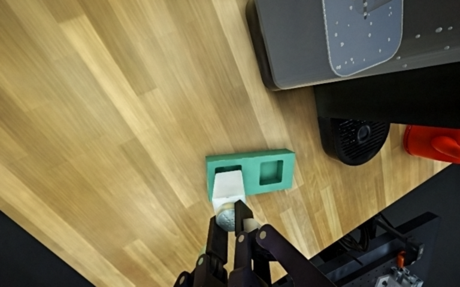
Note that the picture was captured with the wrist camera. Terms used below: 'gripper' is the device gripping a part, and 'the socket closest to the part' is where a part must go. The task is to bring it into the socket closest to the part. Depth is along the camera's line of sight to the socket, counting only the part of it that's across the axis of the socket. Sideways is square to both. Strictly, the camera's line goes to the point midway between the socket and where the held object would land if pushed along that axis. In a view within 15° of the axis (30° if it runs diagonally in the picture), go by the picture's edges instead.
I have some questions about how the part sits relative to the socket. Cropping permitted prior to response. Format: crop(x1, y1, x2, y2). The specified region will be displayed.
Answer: crop(190, 130, 290, 230)
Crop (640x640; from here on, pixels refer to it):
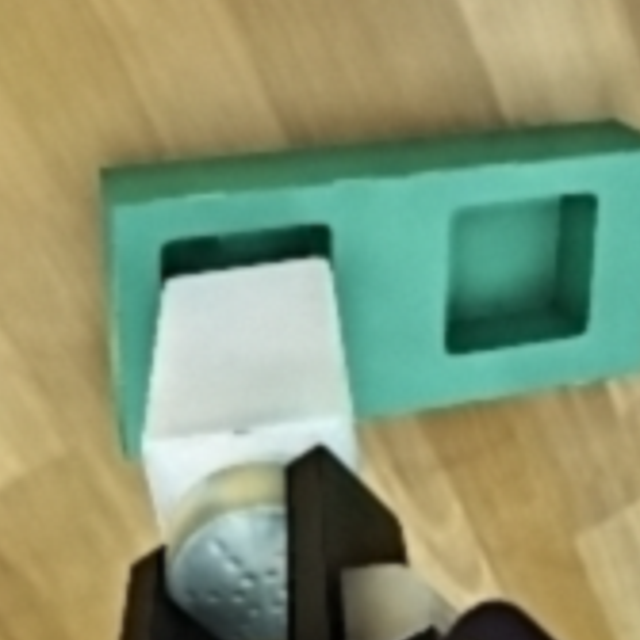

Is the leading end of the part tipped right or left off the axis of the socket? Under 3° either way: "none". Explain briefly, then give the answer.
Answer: Leading end at x=257, y=331
50 mm back along its center line: x=261, y=508
If it were straight, that would be at x=331, y=470
The difference has a component of 80.8 px left
At about 5.95 px/mm, that's 80.8 / 5.95 = 13.6 mm
Its back end leans asin(13.6 / 50) = 16° that way, so its leading end points right
Answer: Right

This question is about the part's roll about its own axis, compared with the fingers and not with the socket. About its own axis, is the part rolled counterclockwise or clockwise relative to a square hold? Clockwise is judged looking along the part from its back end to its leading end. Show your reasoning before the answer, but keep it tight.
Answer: Across its leading end, its midline runs from x=176, y=342 to x=338, y=320
Square in the fingers, that would run from x=195, y=374 to x=321, y=286
So it's rolled about 31° clockwise
Answer: Clockwise

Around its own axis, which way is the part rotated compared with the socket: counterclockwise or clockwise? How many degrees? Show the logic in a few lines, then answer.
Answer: Across its leading end, its midline runs from x=176, y=342 to x=338, y=320
Matched to the socket, that would run from x=175, y=331 to x=338, y=330
So it's rolled about 9° counterclockwise
Answer: Counterclockwise, 9°

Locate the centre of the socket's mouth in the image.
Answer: x=248, y=310

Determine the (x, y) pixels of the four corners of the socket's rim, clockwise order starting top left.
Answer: x=159, y=241, x=332, y=221, x=331, y=374, x=165, y=400

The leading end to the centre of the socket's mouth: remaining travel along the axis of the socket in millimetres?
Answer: 6.0 mm
